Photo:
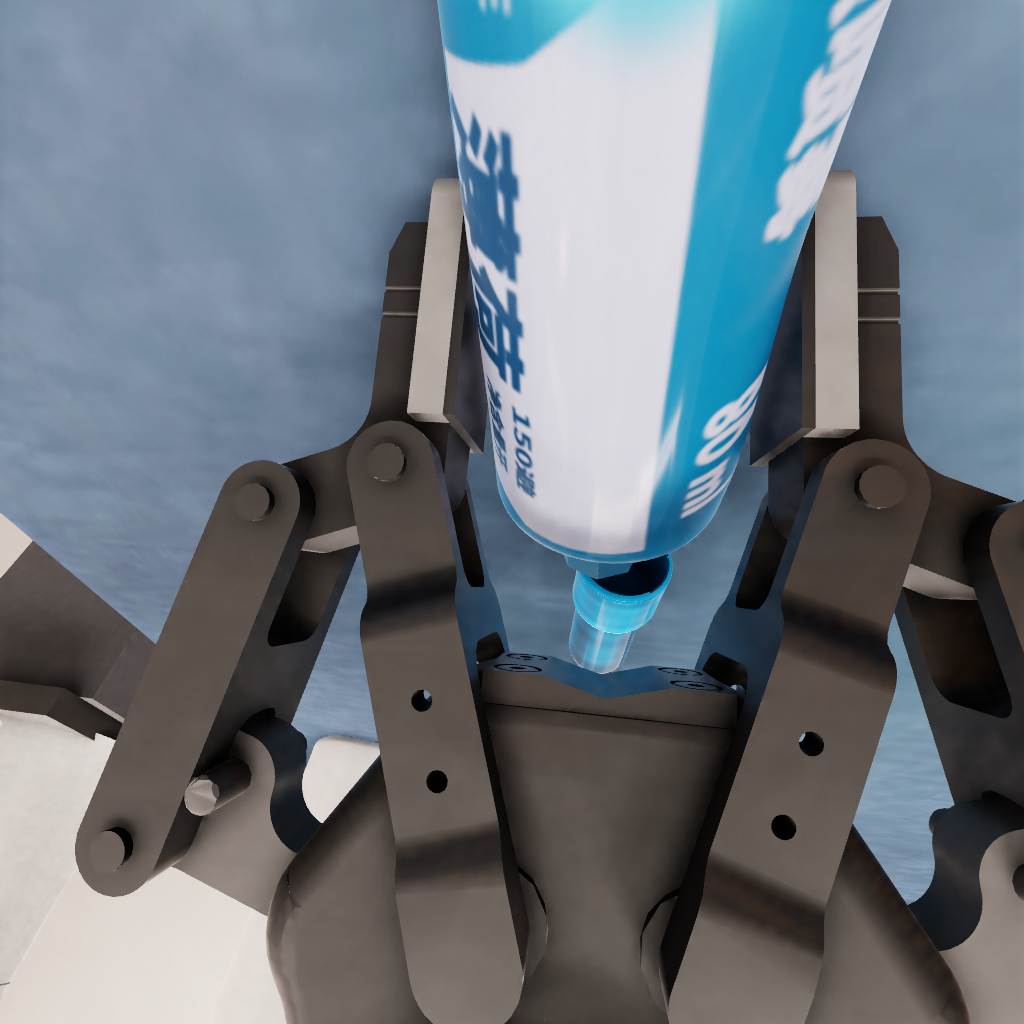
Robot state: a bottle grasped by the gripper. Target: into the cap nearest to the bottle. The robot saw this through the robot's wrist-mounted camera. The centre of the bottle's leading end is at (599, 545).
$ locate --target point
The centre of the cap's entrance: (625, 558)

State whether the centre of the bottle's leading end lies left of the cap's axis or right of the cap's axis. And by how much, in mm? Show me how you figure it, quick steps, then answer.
Leading end at (599, 545), cap at (625, 558)
Gap along the axis ≈ 4.8 mm
Pushed straight in, it lands at (596, 557)
Its miss has a component of 28.2 px left
Scale that way ≈ 4.22 px/mm
Offset = 28.2 / 4.22 = 6.7 mm
=> left, 6.7 mm
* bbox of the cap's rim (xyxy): [583, 526, 667, 594]
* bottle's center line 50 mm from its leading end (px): (616, 365)
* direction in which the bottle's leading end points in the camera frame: [0.06, 0.64, 0.76]
